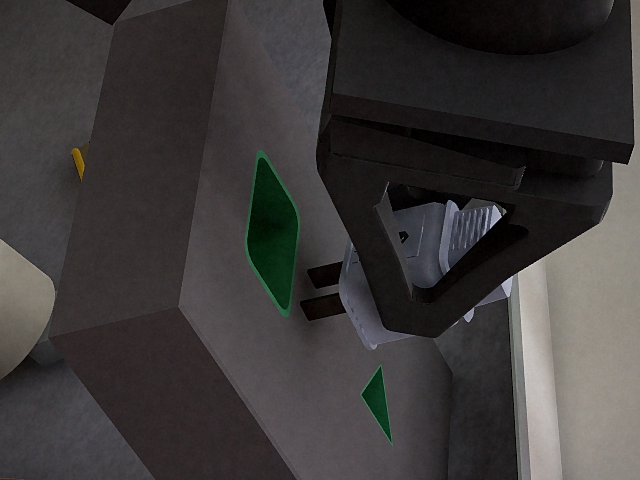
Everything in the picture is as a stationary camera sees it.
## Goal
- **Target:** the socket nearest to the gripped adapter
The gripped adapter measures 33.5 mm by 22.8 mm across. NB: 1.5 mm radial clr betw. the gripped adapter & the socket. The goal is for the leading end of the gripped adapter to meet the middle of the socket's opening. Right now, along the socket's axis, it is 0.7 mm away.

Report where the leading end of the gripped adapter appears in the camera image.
[307, 295]
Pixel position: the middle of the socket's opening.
[273, 233]
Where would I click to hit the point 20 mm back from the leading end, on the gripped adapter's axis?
[377, 279]
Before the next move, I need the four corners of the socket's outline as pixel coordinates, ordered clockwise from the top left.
[259, 149], [299, 215], [287, 317], [245, 251]
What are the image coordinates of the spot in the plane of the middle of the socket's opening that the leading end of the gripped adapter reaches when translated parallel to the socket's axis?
[305, 295]
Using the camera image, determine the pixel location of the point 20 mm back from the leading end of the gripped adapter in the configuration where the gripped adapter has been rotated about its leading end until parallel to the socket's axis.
[378, 278]
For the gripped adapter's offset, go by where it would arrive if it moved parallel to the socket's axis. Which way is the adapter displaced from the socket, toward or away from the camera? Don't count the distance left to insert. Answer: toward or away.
away
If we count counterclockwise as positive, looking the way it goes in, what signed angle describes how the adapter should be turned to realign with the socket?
8°
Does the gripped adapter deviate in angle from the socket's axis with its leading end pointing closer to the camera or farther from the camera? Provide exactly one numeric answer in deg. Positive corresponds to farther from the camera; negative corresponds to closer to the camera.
1
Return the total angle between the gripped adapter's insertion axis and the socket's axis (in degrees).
1
